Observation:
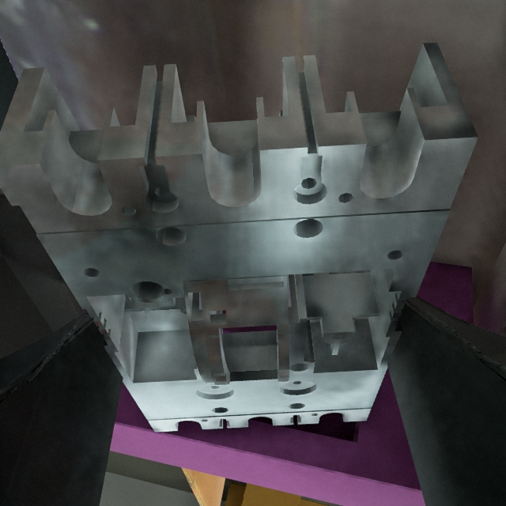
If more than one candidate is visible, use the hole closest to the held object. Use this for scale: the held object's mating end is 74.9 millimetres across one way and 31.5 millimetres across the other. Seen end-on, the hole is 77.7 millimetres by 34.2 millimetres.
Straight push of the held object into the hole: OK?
Not yet. Swing the held object's back end 4 deg farther from the camera, pivoting on its leading end. Turn it 16 deg clockwise, as seen from its back end. Shift the held object 4.5 mm farther from the camera. Then slide it straight in.

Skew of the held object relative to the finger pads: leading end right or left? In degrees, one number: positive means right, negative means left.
+1
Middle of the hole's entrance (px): (259, 376)
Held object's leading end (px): (258, 384)
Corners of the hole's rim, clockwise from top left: (178, 321), (367, 355), (357, 442), (148, 398)
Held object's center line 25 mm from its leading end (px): (255, 355)
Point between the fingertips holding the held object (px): (250, 282)
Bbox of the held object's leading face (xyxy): [155, 341, 366, 431]
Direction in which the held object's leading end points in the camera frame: [0.05, 0.59, 0.81]
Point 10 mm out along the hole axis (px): (258, 364)
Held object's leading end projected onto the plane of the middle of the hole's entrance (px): (258, 388)
